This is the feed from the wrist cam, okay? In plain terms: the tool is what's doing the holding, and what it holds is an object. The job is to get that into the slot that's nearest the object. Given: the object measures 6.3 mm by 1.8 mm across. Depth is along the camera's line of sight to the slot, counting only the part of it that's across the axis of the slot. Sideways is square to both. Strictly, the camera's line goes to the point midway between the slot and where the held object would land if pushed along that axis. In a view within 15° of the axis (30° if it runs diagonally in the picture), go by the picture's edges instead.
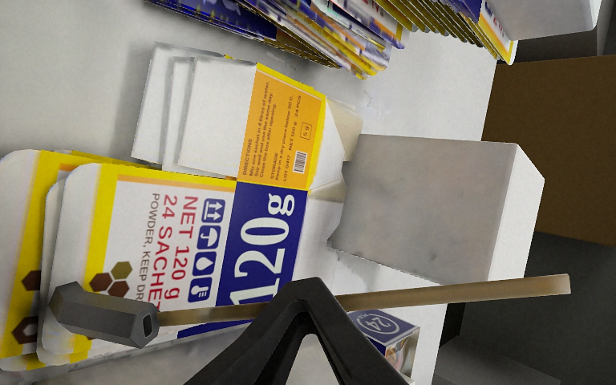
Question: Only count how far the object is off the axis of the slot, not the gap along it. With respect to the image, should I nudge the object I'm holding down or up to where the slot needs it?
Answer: down
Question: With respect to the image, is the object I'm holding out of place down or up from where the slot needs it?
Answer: up
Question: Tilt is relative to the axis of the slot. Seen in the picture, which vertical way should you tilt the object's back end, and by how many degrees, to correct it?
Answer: Down, 12°
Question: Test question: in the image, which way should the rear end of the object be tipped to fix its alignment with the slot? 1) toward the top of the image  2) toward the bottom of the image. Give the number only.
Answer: 2
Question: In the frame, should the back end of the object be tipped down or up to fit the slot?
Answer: down
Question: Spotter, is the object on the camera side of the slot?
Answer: No
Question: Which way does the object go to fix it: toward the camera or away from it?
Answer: Toward the camera, 2.9 mm.
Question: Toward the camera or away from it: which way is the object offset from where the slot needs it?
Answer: Away
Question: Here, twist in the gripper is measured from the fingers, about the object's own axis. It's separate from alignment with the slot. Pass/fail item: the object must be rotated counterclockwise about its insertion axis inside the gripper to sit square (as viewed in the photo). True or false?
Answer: True
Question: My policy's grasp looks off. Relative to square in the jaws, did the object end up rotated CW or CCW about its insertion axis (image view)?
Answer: CW
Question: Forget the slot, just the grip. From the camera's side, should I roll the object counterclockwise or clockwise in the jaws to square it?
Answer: counterclockwise
